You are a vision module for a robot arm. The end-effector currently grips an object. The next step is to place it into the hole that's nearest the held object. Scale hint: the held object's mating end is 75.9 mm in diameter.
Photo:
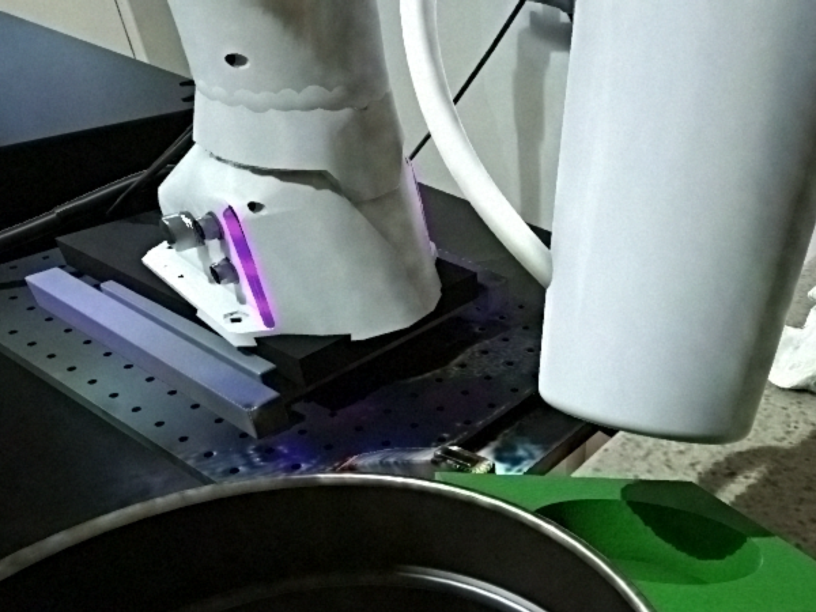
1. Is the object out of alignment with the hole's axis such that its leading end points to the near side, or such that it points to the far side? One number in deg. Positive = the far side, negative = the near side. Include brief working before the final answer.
If it were straight, the object would be seen about 81° from end-on
It's seen about 81° from end-on
Its rear end leans 81 - 81 = 0°
So: 0
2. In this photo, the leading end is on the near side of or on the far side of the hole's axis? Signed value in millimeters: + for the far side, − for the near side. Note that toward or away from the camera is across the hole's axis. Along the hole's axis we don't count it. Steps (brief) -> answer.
Leading end at (643, 417), hole at (644, 535)
Gap along the axis ≈ 37.2 mm
Pushed straight in, it lands at (628, 522)
Its miss has a component of 10.7 px to the far side
Scale that way ≈ 0.9 px/mm
Offset = 10.7 / 0.9 = 11.9 mm
So: 11.9
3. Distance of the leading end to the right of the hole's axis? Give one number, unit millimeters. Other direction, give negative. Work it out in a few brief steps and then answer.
Leading end at (643, 417), hole at (644, 535)
Gap along the axis ≈ 37.2 mm
Pushed straight in, it lands at (628, 522)
Its miss has a component of 17.6 px left
Scale that way ≈ 2.93 px/mm
Offset = 17.6 / 2.93 = 6.0 mm
So: -6.0
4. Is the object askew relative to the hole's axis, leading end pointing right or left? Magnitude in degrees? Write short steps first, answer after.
Leading end at (643, 417)
50 mm back along its center line: (675, 260)
If it were straight, that would be at (665, 259)
The difference has a component of 9.6 px right
At about 3.2 px/mm, that's 9.6 / 3.2 = 3.0 mm
Its rear end leans asin(3.0 / 50) = 3° that way, so its leading end points left
So: left, 3°
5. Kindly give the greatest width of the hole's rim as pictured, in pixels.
240 px
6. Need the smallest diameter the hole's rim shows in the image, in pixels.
78 px
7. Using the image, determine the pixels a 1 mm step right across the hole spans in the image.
3.0
